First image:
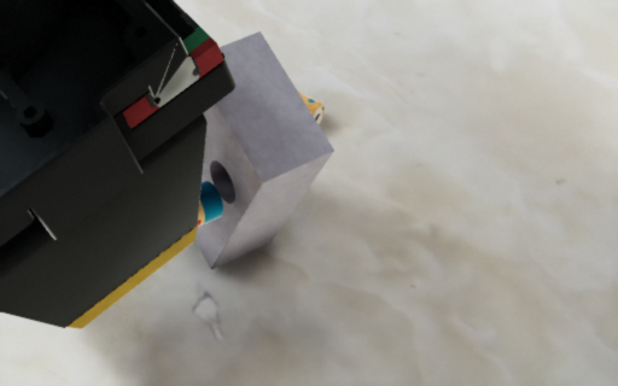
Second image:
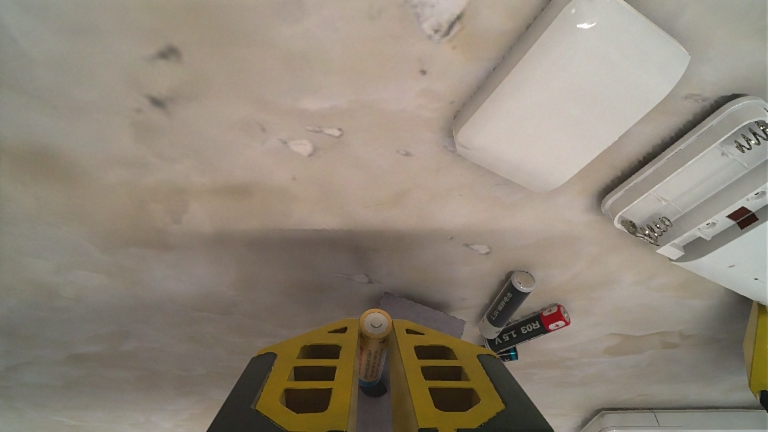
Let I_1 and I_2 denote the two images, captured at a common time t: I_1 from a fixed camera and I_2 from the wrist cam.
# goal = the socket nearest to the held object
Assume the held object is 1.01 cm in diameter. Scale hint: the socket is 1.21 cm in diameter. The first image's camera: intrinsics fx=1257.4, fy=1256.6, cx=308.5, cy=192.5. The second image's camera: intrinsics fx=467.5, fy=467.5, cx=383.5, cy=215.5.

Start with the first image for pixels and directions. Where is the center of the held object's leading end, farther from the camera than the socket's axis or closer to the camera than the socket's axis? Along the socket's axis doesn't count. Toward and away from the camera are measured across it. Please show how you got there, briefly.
The first image: leading end at (215, 198), socket at (222, 182)
The second image: leading end at (367, 374), socket at (374, 381)
Let g be the gap along the axis, d the offset away from the first image's camera, and s the offset downward in the first image
s ≈ 3.0 mm
In the first image it looks 3.4 mm out along the axis: 0.92 g + 0.38 d = 3.4
In the second image it looks 2.0 mm out along the axis: 0.4 g + 0.81 d + 0.43 s = 2.0
Solving: g = 4.2 mm, d = -1.2 mm
Answer: closer
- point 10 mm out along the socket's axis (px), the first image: (189, 197)
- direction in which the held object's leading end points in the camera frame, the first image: [0.81, -0.34, 0.48]
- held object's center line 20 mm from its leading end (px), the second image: (371, 352)
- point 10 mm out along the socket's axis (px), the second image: (376, 370)
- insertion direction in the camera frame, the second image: [-0.09, 0.67, 0.73]
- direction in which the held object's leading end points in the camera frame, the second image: [-0.09, 0.63, 0.77]
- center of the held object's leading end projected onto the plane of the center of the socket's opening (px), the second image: (366, 378)
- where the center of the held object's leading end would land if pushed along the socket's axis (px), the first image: (228, 192)

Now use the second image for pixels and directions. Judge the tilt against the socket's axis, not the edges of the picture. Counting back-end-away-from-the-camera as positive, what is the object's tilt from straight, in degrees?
-3 degrees

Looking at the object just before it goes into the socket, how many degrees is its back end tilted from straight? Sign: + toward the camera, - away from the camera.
+3°

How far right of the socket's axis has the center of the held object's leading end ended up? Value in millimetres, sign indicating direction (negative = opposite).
-3.1

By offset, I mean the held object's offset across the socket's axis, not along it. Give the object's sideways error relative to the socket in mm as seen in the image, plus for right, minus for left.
-3.1 mm
